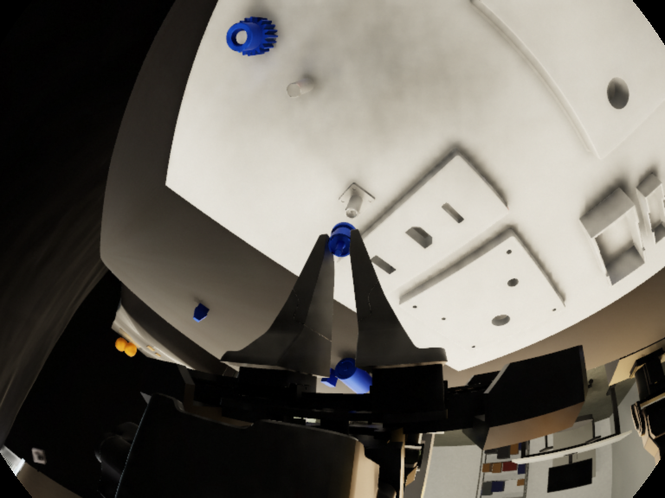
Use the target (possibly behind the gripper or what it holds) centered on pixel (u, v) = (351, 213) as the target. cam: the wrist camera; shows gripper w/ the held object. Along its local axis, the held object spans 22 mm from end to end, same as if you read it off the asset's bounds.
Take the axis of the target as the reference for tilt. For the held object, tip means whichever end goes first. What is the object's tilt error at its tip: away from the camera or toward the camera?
The tip is off by 16° away from the camera.
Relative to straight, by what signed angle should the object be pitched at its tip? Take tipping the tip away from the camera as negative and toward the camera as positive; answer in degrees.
+16°
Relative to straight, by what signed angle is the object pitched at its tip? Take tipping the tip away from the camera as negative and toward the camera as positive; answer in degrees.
-16°
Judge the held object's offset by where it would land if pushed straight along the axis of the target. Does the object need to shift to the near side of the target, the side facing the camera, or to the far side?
near
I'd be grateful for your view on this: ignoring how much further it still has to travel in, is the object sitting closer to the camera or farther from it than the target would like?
farther
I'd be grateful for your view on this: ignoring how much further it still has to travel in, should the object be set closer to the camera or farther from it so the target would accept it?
closer
